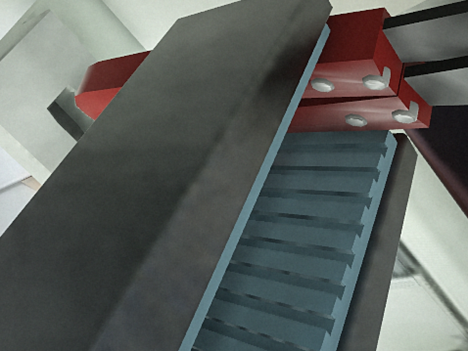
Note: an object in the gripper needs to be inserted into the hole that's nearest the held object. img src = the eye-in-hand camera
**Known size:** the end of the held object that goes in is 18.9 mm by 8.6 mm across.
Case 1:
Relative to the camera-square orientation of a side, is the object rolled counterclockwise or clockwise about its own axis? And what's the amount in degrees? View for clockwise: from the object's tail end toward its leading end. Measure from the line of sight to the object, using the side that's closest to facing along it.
clockwise, 36 degrees

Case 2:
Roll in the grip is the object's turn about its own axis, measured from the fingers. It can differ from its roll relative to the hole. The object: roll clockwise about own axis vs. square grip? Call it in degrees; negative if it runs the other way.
-12

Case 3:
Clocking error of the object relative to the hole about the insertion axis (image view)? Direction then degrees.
CCW 14 deg

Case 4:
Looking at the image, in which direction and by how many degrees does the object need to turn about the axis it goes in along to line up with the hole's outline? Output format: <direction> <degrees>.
clockwise 14

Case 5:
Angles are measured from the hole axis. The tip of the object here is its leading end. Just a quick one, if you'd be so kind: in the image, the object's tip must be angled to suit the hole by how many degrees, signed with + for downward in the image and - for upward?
-2°

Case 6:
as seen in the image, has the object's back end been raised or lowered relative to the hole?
it's been raised.

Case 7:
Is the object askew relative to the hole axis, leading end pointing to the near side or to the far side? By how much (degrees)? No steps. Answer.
near side, 11 degrees

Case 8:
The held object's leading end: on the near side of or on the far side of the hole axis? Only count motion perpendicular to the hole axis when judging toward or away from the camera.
near side

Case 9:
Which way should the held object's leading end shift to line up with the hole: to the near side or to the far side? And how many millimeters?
far side, 1.9 mm

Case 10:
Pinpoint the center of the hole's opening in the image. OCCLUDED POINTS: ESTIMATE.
[84, 123]

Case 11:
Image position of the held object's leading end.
[96, 102]

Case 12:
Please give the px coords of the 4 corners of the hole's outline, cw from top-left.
[69, 82], [120, 135], [98, 163], [45, 110]

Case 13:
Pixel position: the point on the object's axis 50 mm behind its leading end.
[288, 82]

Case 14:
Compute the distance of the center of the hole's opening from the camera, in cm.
12.8 cm

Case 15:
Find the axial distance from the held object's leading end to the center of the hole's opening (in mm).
11.8 mm

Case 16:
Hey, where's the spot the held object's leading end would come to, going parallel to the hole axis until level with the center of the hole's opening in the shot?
[76, 104]

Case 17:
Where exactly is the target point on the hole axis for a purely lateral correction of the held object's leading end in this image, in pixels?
[104, 123]
